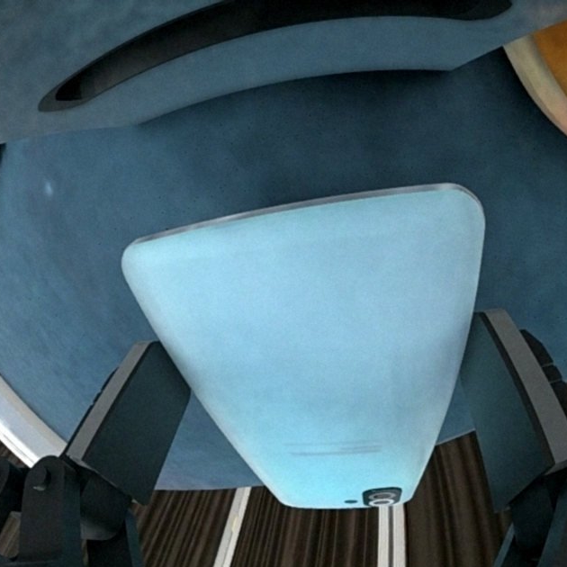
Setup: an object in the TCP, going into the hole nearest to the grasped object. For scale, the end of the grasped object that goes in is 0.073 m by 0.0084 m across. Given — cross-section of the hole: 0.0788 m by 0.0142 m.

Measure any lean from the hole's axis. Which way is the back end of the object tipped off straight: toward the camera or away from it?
The back end is tipped away from the camera.

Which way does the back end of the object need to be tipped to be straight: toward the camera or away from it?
The back end needs to be tipped toward the camera.

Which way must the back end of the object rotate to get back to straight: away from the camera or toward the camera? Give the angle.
Toward the camera, 4.9°

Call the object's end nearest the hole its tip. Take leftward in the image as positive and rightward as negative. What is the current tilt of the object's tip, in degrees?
4.6°

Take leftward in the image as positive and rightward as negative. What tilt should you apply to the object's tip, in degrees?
-4.6°

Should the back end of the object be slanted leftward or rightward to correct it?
It should be slanted leftward.
